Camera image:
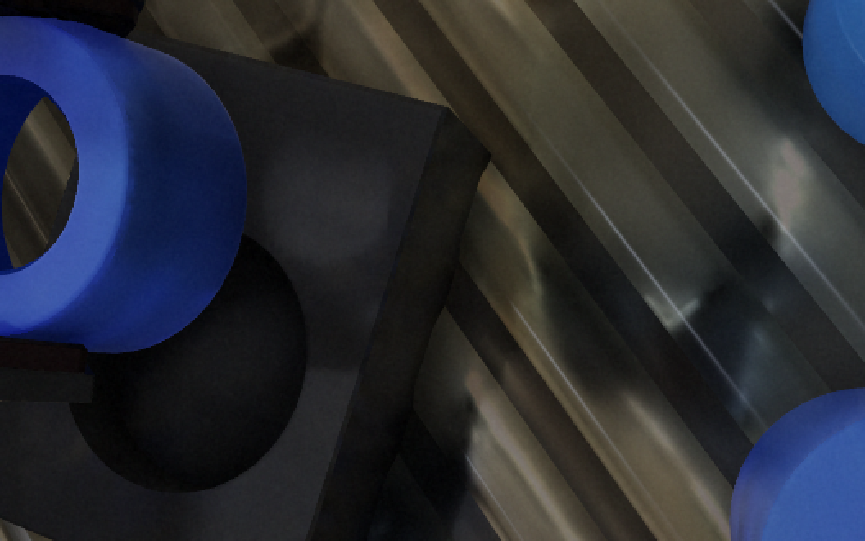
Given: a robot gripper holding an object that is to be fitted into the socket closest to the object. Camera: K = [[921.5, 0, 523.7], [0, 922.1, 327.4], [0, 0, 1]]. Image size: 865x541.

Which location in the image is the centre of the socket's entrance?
(181, 354)

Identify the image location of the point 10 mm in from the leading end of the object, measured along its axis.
(62, 189)

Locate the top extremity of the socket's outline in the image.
(215, 222)

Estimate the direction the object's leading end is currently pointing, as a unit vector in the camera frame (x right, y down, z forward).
[0.27, 0.01, 0.96]

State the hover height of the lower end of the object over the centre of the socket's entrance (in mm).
21.4

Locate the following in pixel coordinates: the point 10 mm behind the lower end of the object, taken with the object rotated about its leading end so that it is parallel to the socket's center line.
(66, 182)

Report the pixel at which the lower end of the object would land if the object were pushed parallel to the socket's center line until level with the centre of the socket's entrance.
(198, 229)

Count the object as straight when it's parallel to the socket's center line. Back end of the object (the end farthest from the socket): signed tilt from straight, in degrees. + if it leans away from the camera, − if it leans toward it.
2°

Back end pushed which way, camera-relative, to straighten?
Toward the camera.
